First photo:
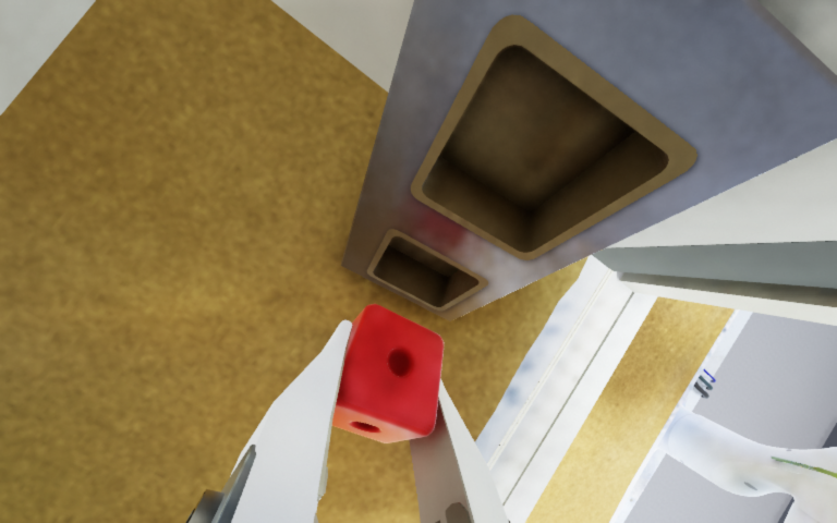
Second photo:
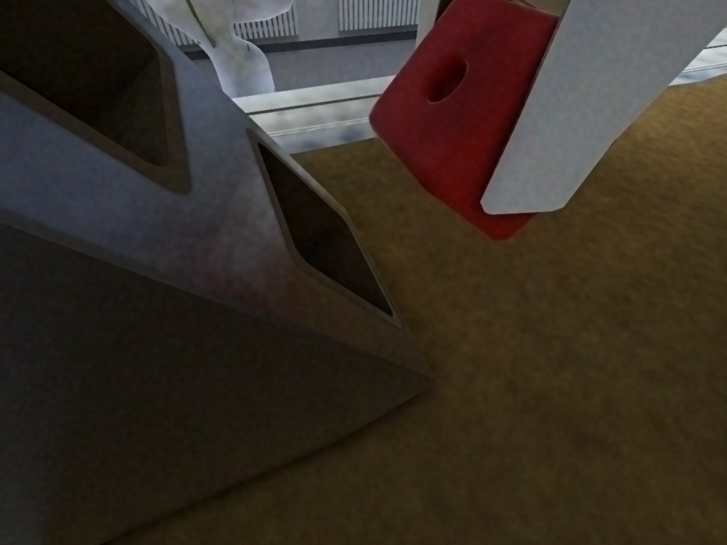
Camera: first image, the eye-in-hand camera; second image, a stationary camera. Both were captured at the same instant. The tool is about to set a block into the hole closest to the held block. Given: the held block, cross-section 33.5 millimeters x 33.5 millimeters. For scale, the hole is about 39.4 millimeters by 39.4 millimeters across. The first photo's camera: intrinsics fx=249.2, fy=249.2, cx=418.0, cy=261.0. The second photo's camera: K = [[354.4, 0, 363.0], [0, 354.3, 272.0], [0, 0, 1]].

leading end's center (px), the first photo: x=391, y=333
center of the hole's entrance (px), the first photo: x=420, y=277
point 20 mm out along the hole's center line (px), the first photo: x=404, y=317
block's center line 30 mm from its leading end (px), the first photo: x=368, y=414
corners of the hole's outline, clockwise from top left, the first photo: x=394, y=233, x=482, y=281, x=438, y=308, x=371, y=274
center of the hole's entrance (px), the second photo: x=329, y=233
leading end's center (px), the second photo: x=431, y=184
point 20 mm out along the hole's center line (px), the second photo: x=395, y=182
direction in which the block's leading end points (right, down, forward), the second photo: [-0.63, 0.68, 0.37]
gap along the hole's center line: 26 mm
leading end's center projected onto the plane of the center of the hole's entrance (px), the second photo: x=345, y=248
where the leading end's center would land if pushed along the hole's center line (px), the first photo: x=412, y=281
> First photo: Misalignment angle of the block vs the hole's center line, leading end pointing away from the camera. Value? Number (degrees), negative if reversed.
12.5
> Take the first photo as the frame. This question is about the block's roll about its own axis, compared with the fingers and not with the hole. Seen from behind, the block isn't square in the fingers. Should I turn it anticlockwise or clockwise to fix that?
clockwise
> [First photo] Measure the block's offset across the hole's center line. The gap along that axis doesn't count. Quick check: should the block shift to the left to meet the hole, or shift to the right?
It should shift to the right.
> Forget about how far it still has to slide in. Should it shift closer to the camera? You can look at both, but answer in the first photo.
Yes
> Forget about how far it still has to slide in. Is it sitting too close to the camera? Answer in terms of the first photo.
No
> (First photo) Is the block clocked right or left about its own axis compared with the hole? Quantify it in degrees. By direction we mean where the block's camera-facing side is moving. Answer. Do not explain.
right, 5.1 degrees
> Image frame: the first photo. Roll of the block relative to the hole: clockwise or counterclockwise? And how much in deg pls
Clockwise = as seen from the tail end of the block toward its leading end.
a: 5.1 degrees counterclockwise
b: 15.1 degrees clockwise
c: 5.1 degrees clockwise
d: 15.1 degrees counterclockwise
c
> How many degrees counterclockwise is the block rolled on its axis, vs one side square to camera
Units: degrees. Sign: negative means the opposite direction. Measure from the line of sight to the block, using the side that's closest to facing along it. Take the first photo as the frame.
-18.8
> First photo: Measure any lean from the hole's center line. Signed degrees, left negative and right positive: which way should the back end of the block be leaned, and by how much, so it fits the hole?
-6.1°
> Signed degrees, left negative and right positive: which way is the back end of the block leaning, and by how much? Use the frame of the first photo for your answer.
+6.1°
